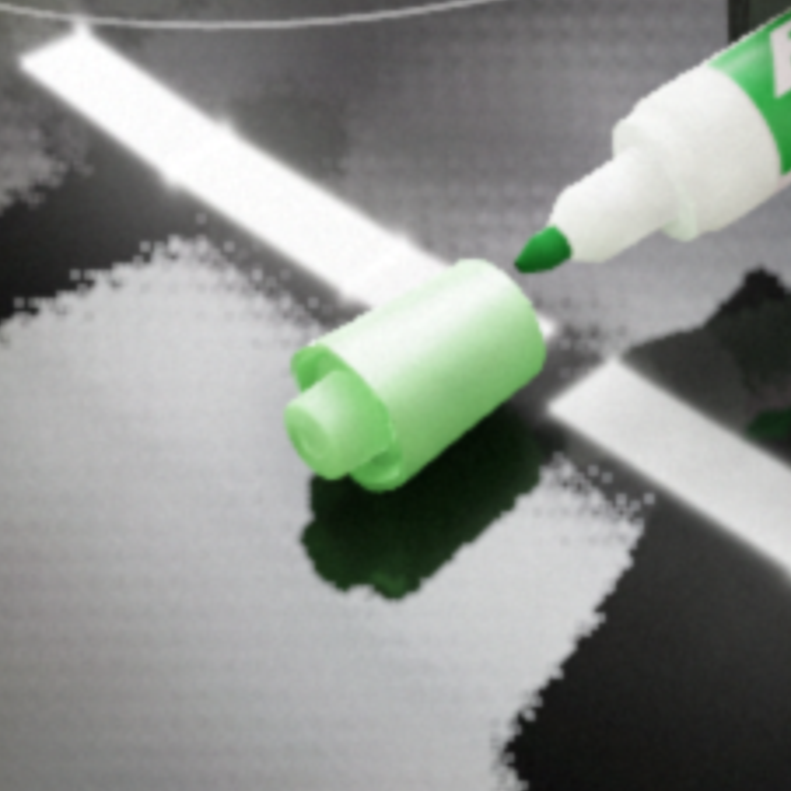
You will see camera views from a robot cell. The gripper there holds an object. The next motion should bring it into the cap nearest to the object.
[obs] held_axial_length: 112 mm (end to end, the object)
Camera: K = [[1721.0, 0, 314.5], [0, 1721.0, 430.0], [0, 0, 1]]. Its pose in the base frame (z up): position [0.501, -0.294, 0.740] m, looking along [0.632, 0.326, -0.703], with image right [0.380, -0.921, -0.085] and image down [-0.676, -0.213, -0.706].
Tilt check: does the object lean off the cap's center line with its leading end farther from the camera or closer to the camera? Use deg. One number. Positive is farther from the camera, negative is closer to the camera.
16
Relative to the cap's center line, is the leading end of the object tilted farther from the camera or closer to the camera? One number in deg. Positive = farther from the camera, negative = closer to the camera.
16
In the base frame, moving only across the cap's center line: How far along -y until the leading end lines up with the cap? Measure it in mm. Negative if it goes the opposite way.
0.3
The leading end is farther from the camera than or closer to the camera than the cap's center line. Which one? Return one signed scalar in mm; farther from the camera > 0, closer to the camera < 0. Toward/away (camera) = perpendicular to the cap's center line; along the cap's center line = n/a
-3.6
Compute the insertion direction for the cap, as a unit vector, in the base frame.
[-0.89, 0.46, 0.00]
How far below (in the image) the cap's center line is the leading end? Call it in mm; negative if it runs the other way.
-3.5
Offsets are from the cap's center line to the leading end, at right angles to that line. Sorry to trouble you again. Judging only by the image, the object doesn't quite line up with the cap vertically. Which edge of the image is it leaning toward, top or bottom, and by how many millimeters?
Top, 3.5 mm
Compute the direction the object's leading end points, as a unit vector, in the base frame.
[-0.77, 0.61, -0.20]
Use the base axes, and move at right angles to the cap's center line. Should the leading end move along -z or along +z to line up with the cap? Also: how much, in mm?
-z, 5.0 mm
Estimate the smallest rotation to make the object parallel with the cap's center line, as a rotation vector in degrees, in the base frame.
[5, 10, 11]
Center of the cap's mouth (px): (496, 319)
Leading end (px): (518, 268)
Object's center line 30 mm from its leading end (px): (729, 134)
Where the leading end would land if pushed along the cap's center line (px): (493, 284)
